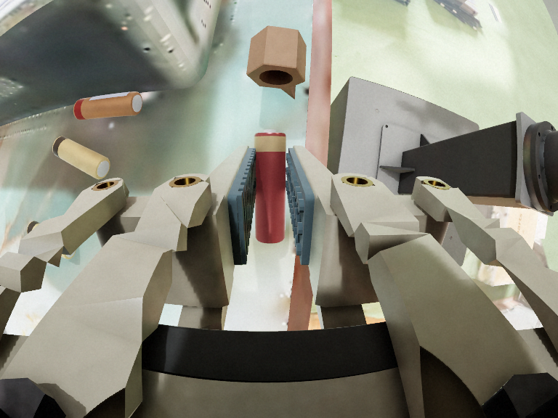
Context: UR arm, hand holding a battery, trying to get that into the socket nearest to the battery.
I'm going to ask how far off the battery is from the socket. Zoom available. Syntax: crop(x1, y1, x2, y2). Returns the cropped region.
crop(170, 10, 410, 250)
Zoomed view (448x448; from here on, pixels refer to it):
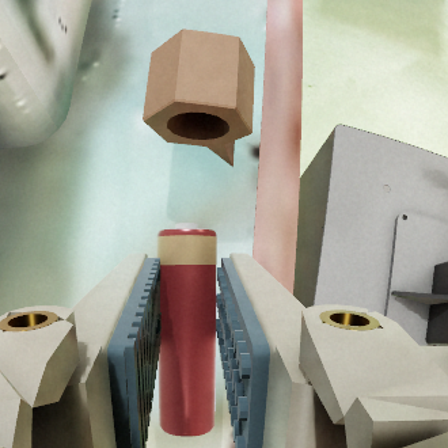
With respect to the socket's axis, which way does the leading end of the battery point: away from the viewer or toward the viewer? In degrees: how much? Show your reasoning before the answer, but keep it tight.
If it were straight, the battery would be seen about 75° from end-on
It's seen about 85° from end-on
Its rear end leans 85 - 75 = 10° away from the viewer, so its leading end points toward the viewer
So: toward, 10 deg
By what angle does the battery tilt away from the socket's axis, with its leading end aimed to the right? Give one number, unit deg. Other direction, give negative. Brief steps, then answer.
Leading end at (186,223)
50 mm back along its center line: (187,428)
If it were straight, that would be at (172,438)
The difference has a component of 14.3 px to the right
At about 4.13 px/mm, that's 14.3 / 4.13 = 3.5 mm
Its rear end leans asin(3.5 / 50) = 4° that way, so its leading end points to the left
So: -4
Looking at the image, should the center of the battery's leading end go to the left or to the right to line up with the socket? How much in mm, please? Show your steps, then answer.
Leading end at (186,223), socket at (198,126)
Gap along the axis ≈ 23.7 mm
Pushed straight in, it lands at (194,133)
Its miss has a component of 3.4 px to the left
Scale that way ≈ 4.18 px/mm
Offset = 3.4 / 4.18 = 0.8 mm
So: right, 0.8 mm
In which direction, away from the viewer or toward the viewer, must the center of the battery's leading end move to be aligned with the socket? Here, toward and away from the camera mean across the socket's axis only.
toward
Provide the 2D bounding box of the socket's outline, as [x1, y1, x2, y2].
[166, 112, 229, 139]
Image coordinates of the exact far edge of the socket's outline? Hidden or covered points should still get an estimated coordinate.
(196,139)
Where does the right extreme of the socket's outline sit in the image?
(229,129)
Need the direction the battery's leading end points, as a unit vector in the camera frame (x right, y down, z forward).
[0.00, -0.97, -0.24]
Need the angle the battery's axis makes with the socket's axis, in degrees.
11 deg
